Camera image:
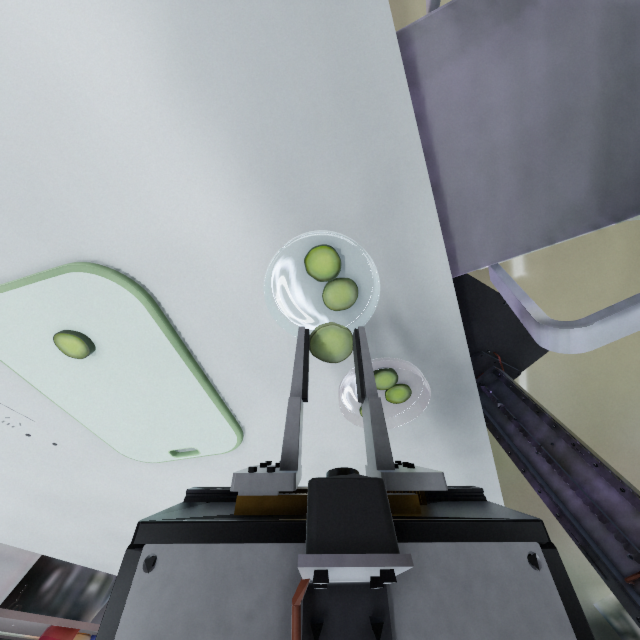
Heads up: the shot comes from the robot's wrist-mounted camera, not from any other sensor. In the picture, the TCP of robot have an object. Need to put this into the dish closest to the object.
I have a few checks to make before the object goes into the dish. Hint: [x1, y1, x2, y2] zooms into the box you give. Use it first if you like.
[200, 170, 480, 450]
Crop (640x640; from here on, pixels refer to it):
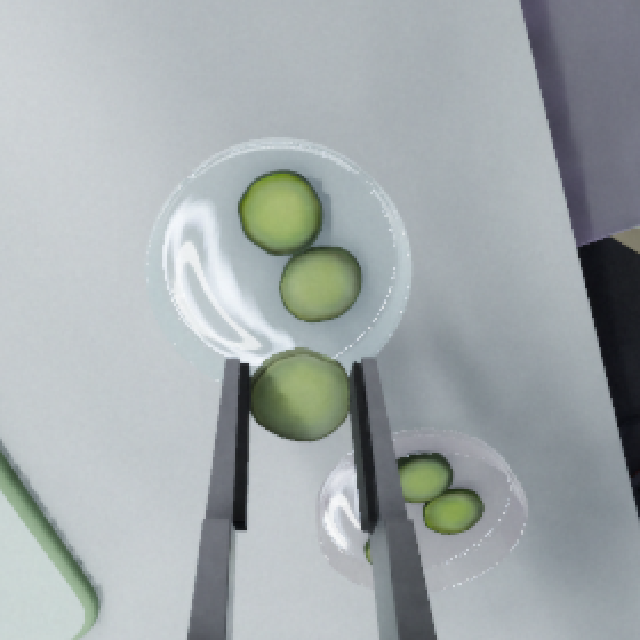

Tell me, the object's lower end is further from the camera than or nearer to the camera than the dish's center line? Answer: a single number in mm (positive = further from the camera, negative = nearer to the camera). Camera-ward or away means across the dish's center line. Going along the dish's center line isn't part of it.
21

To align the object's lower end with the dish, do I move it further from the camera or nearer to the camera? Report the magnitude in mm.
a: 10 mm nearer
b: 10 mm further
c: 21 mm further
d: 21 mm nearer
d

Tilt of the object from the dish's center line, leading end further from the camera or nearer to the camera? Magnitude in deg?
Further, 10.4 degrees

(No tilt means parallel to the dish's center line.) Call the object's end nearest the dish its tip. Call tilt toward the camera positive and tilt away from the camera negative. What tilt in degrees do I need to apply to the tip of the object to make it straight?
+10.4°

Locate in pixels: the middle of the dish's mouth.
[278, 286]

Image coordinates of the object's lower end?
[298, 391]

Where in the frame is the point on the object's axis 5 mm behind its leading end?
[299, 398]

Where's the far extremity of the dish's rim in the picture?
[283, 392]

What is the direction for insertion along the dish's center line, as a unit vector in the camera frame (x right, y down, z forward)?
[0.01, -0.48, 0.88]

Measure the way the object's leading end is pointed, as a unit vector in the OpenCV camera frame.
[-0.01, -0.31, 0.95]

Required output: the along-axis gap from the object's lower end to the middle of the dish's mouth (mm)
37 mm

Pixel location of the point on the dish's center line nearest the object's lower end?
[278, 332]

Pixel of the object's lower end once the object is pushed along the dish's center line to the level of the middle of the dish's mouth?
[294, 337]

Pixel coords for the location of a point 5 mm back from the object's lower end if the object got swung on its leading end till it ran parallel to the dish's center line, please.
[298, 400]

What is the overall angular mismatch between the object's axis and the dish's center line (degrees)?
10.5 degrees
